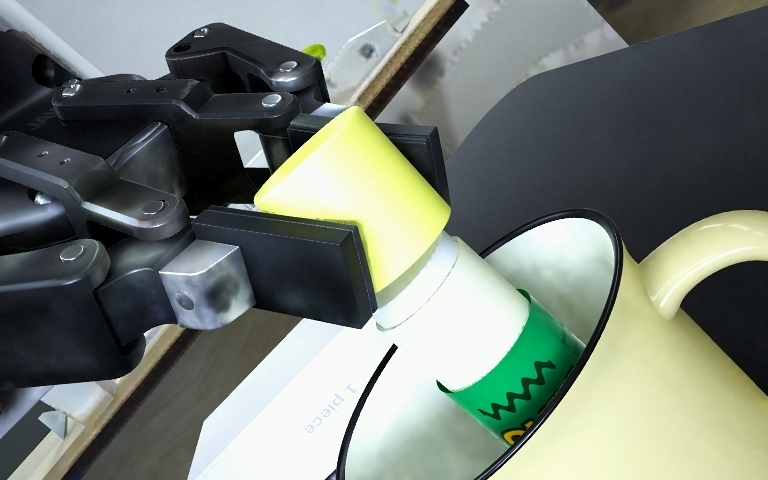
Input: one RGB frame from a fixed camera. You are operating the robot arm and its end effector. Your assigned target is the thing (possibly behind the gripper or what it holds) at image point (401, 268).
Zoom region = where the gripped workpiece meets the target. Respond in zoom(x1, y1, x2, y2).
zoom(240, 100, 480, 340)
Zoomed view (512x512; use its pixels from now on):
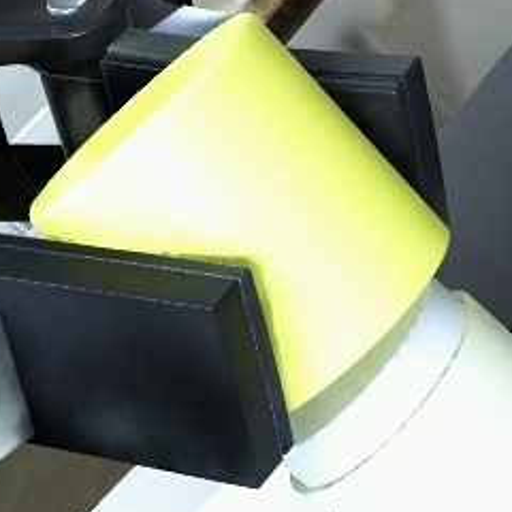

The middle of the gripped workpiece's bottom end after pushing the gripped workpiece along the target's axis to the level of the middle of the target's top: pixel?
(360, 348)

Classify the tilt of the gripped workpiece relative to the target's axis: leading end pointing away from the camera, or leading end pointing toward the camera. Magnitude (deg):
1 deg toward

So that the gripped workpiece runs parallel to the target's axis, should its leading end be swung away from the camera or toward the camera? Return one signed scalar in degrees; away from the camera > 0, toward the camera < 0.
+1

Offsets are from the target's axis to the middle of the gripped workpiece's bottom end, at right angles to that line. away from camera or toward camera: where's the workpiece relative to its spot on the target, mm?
toward camera, 2 mm

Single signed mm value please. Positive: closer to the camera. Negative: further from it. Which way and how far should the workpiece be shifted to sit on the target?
-2

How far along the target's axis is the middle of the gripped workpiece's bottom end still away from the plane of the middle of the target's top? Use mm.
3 mm

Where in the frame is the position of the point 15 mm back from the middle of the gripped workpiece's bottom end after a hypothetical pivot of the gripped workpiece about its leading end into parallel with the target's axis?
(226, 232)

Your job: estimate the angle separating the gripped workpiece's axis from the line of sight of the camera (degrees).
76

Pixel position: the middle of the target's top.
(344, 359)

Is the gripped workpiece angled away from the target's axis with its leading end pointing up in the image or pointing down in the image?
Down

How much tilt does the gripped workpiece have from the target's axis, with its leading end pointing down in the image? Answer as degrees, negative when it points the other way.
+6
